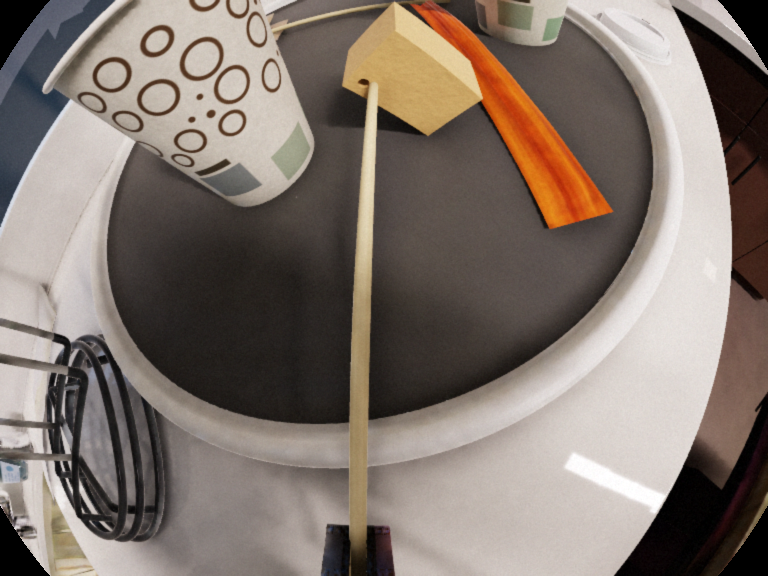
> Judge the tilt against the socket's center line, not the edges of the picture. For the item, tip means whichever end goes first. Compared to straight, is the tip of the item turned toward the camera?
Yes

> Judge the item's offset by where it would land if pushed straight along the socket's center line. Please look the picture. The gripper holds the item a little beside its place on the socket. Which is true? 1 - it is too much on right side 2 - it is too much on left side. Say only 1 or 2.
1
